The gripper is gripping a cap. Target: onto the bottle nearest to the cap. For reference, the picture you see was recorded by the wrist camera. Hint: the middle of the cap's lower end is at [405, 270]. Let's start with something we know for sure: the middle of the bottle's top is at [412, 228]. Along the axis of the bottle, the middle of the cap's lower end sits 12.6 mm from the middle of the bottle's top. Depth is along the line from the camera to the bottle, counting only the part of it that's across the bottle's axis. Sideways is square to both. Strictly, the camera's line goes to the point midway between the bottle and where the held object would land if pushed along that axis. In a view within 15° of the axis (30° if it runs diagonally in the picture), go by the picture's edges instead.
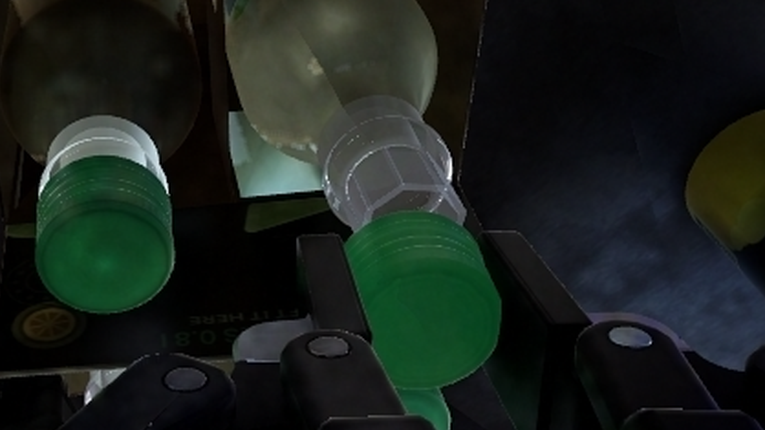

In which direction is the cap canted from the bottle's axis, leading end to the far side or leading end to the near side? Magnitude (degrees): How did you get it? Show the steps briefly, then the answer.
Leading end at [405, 270]
10 mm back along its center line: [415, 302]
If it were straight, that would be at [421, 307]
The difference has a component of 6.1 px to the near side
At about 4.59 px/mm, that's 6.1 / 4.59 = 1.3 mm
Its back end leans asin(1.3 / 10) = 7° that way, so its leading end points to the far side
Final answer: Far side, 7 deg
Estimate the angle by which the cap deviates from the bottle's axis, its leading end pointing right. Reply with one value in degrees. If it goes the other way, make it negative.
3
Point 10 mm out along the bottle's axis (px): [427, 260]
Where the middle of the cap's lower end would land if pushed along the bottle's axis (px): [386, 229]
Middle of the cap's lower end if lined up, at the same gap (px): [431, 269]
